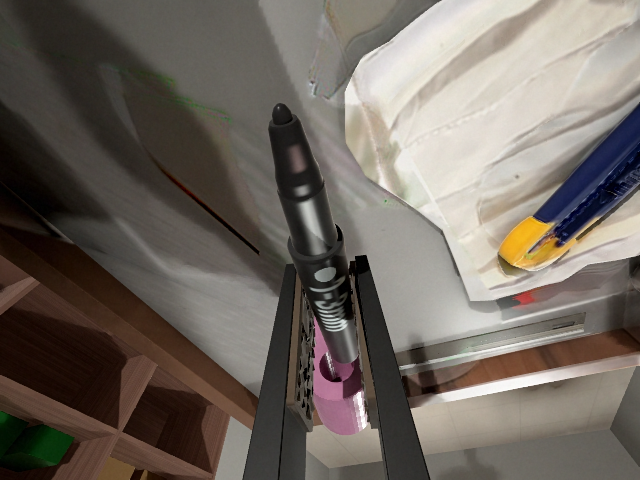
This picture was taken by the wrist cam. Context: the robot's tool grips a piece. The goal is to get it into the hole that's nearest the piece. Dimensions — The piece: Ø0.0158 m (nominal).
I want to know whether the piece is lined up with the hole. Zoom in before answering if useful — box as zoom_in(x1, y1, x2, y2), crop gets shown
zoom_in(250, 220, 450, 420)
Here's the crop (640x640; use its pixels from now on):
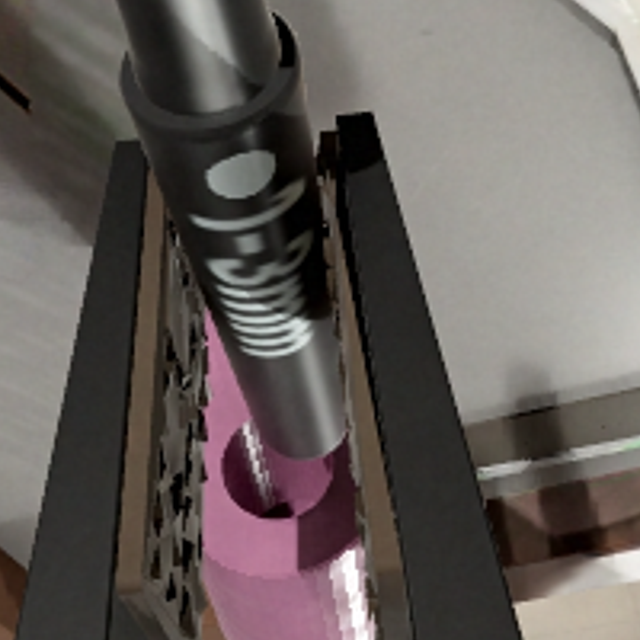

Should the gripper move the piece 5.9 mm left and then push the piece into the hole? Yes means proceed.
No. Swing the piece's back end 14° away from the camera, pivoting on its leading end. Then make that move, and push it straight in.

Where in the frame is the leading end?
(302, 413)

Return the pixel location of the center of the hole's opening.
(276, 462)

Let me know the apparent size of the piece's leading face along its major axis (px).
97 px

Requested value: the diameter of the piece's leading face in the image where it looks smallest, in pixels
94 px

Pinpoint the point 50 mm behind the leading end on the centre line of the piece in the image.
(263, 268)

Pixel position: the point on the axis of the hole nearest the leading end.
(266, 419)

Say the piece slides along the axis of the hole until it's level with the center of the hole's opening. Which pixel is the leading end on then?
(310, 457)
